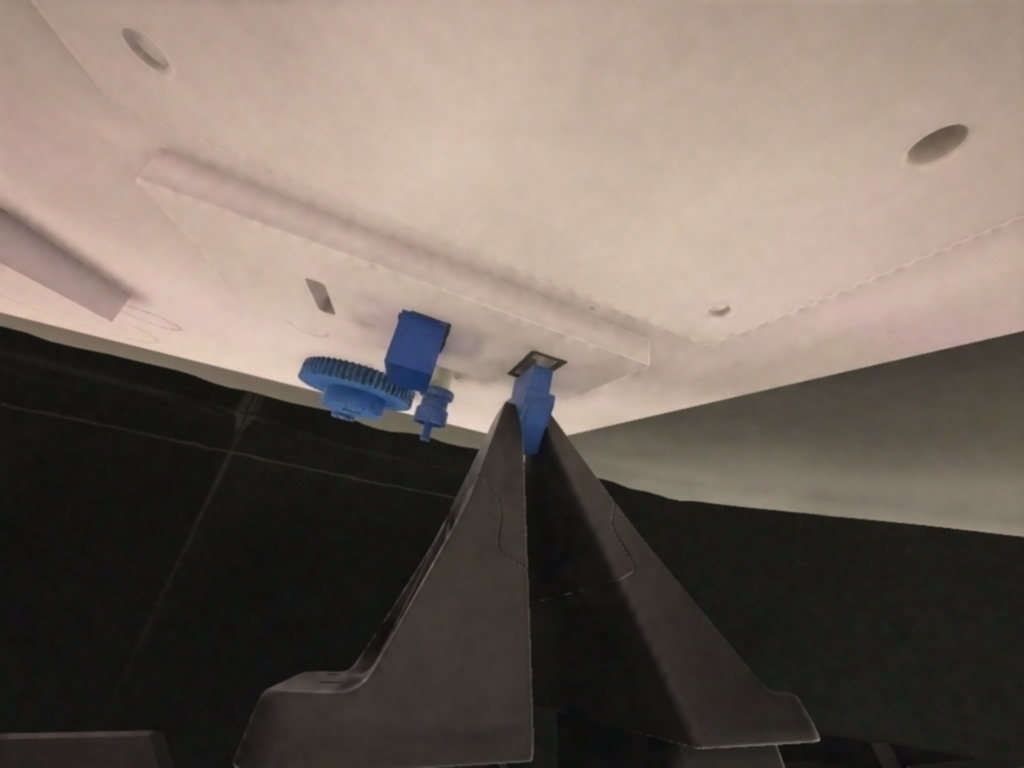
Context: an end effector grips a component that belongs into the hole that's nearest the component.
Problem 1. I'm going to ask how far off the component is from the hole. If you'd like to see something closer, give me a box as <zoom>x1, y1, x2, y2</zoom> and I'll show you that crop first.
<zoom>470, 330, 580, 440</zoom>
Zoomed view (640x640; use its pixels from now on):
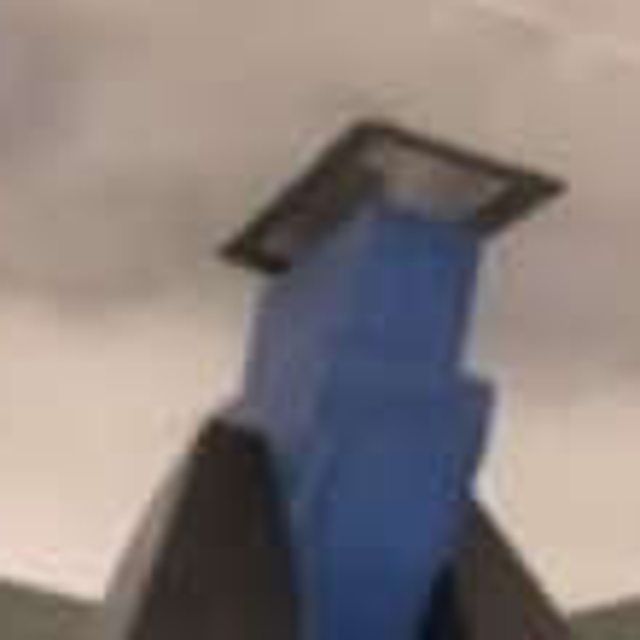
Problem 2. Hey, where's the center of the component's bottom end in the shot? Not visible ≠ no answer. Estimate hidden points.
(364, 263)
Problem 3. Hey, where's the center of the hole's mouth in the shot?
(374, 225)
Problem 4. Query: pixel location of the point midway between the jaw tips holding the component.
(328, 485)
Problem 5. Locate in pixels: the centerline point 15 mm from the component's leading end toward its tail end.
(320, 507)
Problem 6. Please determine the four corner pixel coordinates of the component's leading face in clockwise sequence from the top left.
(259, 290), (378, 197), (485, 233), (352, 319)
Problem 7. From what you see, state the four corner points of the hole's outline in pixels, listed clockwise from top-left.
(243, 257), (381, 137), (528, 187), (369, 296)
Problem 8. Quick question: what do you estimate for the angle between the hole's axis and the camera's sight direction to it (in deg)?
66.6°
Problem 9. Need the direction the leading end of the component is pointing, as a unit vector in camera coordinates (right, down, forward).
[0.19, -0.92, 0.33]
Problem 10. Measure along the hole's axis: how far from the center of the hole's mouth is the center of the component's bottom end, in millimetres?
0.7 mm
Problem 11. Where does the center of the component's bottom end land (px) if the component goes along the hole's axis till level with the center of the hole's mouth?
(366, 252)
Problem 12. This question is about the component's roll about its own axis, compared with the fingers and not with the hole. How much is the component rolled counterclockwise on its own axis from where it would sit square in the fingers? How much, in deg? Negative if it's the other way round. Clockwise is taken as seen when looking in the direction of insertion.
0.3
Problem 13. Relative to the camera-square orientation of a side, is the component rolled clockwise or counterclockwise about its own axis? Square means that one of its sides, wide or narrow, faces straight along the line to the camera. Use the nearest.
clockwise
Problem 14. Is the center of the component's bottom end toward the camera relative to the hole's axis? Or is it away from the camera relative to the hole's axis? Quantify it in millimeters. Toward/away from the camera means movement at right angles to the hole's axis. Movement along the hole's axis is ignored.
away, 4.2 mm
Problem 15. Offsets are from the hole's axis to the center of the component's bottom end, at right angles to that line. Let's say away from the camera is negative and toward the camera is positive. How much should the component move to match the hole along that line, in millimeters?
+4.2 mm
